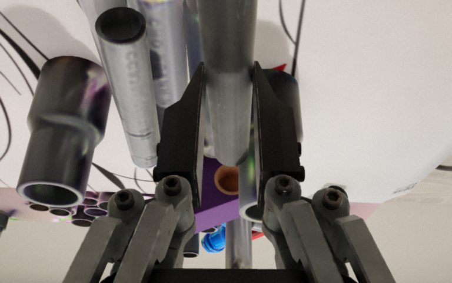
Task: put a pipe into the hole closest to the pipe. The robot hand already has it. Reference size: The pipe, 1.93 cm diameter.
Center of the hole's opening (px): x=231, y=178
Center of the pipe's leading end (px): x=231, y=151
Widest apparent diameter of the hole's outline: 29 px
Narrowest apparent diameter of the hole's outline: 26 px
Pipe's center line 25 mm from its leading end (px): x=230, y=130
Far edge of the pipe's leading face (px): x=232, y=135
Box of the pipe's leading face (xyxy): [214, 135, 248, 167]
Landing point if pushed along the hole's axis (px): x=227, y=194
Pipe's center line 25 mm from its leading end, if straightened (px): x=233, y=126
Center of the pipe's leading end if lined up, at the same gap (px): x=236, y=133

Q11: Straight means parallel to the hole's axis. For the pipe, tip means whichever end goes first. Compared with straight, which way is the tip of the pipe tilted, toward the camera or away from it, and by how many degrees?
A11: Away from the camera, 5.9°

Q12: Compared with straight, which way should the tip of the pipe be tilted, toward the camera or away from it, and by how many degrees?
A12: Toward the camera, 5.9°

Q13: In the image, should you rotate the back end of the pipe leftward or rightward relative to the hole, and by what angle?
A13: Rightward, 2.7°

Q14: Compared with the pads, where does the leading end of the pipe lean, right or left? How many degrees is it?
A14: 0.3 degrees right

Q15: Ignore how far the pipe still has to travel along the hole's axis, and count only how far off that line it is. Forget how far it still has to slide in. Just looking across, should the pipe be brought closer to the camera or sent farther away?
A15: farther away

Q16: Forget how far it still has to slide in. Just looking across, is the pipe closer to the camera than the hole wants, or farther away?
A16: closer
